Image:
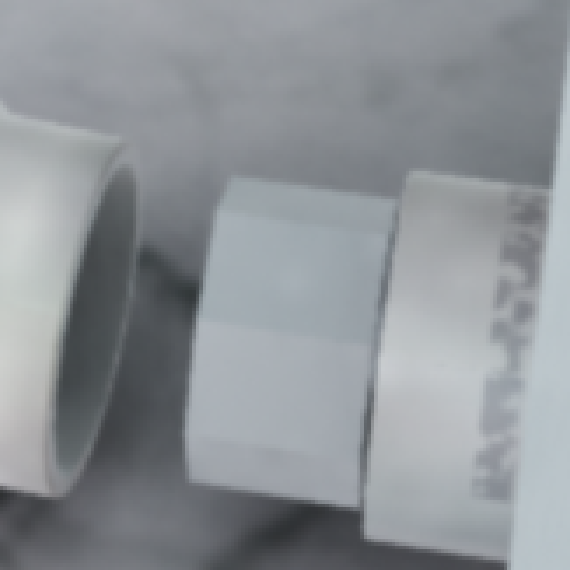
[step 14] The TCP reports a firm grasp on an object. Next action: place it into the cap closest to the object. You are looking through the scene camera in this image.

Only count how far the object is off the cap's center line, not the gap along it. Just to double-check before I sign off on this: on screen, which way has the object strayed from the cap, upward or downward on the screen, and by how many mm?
Upward, 1.2 mm

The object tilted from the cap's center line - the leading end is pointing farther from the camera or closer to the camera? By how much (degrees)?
closer, 2.9°

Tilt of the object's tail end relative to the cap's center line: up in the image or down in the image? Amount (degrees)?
up, 3.5°

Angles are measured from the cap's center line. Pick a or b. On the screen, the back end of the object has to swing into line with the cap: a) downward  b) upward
a

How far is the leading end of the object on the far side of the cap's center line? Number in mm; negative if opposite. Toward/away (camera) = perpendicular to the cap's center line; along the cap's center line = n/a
-1.2
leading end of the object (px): [209, 327]
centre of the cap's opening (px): [97, 318]
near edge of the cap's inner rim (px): [68, 312]
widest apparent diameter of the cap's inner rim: 318 px
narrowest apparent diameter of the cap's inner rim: 56 px
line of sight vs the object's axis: 84.6°
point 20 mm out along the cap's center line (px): [344, 371]
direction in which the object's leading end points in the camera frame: [-0.97, -0.12, 0.20]

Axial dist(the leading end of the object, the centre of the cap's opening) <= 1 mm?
no
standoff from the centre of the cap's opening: 9.1 mm
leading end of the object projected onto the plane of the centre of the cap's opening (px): [97, 303]
